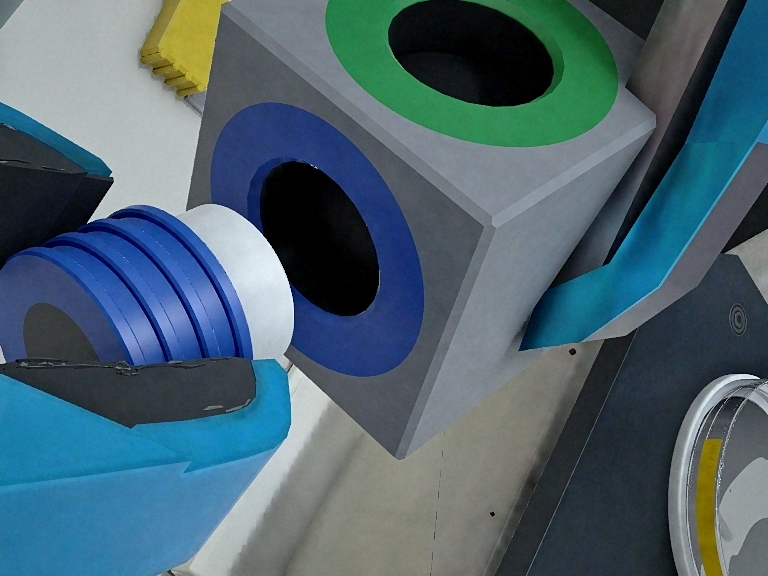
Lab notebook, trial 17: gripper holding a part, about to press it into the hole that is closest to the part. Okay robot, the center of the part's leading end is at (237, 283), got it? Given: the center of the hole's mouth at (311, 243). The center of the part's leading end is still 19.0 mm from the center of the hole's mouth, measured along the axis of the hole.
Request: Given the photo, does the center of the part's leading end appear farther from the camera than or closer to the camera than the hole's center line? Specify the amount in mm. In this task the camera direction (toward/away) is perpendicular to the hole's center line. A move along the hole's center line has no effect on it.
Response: 0 mm

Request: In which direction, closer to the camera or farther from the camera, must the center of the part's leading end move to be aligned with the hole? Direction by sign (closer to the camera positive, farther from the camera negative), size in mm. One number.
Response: 0

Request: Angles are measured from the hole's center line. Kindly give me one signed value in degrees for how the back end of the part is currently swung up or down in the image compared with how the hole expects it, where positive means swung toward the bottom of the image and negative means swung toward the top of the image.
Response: -3°

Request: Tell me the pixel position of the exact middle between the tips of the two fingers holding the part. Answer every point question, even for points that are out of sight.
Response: (146, 332)

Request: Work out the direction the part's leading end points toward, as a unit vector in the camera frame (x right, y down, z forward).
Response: [0.68, -0.37, 0.63]

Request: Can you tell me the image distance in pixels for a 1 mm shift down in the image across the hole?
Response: 5.2

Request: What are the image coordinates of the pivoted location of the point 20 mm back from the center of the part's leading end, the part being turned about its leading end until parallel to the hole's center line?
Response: (155, 331)

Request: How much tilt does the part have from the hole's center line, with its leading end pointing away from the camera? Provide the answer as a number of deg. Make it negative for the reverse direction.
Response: 2

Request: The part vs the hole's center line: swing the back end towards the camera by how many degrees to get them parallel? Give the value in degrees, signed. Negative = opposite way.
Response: -2

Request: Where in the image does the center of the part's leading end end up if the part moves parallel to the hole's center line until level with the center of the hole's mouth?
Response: (309, 241)

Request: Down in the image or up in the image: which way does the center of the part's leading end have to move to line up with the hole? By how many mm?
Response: 0 mm
